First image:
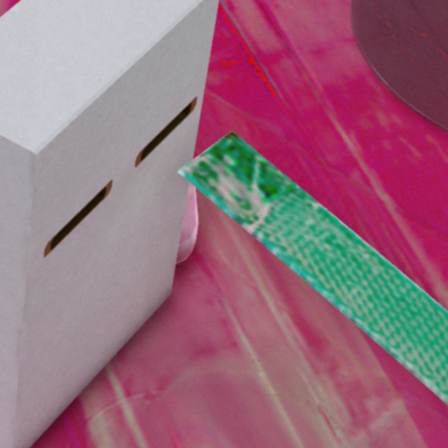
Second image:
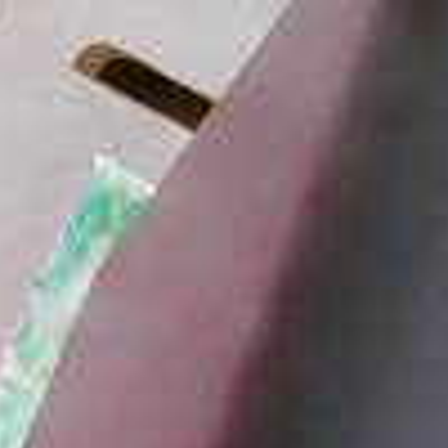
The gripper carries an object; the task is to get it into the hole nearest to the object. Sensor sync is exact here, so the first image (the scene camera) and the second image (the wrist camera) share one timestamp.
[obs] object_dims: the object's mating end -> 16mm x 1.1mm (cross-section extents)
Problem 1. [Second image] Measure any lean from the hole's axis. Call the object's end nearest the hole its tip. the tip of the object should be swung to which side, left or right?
left
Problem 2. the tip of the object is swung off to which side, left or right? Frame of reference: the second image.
right
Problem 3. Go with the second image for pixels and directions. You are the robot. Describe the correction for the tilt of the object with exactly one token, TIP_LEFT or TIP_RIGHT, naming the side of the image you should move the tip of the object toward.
TIP_LEFT
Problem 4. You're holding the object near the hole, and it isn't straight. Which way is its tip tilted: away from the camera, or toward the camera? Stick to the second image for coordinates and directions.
toward
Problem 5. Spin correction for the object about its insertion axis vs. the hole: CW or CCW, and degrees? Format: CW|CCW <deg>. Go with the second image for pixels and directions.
CW 3
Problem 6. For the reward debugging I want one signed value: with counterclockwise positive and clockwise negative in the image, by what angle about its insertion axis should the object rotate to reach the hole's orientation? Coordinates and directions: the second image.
-3°
